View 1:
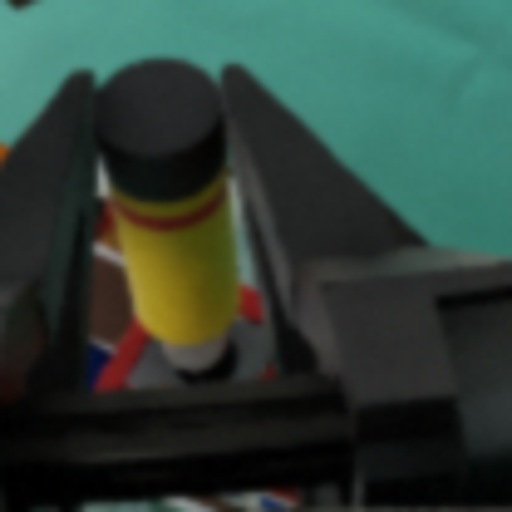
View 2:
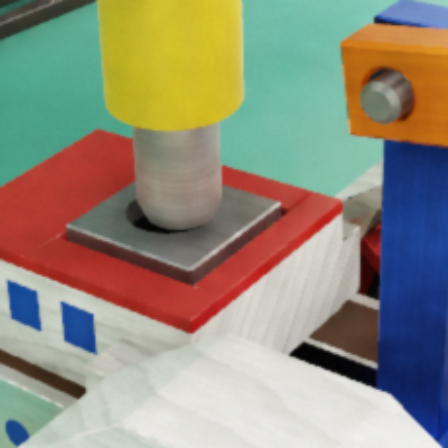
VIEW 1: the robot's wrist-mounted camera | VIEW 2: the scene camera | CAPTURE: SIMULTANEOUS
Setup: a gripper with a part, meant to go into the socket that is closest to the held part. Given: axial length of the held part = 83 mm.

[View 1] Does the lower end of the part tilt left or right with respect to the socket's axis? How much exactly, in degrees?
0°
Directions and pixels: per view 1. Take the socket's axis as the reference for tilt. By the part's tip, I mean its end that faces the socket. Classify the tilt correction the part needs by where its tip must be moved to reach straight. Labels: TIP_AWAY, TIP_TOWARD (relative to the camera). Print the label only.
TIP_AWAY
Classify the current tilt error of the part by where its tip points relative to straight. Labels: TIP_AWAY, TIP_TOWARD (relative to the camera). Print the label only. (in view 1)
TIP_TOWARD
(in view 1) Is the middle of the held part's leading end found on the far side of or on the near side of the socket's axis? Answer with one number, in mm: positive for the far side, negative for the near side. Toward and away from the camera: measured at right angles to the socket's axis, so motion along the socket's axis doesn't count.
2
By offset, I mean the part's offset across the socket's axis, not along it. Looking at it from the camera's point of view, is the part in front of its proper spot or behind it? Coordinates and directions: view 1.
behind
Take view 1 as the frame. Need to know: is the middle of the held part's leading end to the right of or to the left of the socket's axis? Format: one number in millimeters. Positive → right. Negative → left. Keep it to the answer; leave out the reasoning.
-2
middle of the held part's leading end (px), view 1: [195, 348]
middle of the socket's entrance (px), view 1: [205, 358]
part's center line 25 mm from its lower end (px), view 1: [185, 290]
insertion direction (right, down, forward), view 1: [0.04, 0.63, 0.77]
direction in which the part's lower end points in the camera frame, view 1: [0.05, 0.67, 0.74]
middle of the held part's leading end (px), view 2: [180, 211]
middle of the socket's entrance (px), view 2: [169, 211]
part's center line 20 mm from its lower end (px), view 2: [174, 104]
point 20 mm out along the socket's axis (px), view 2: [163, 103]
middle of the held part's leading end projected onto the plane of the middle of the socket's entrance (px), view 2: [180, 218]
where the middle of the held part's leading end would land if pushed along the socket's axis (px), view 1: [195, 351]
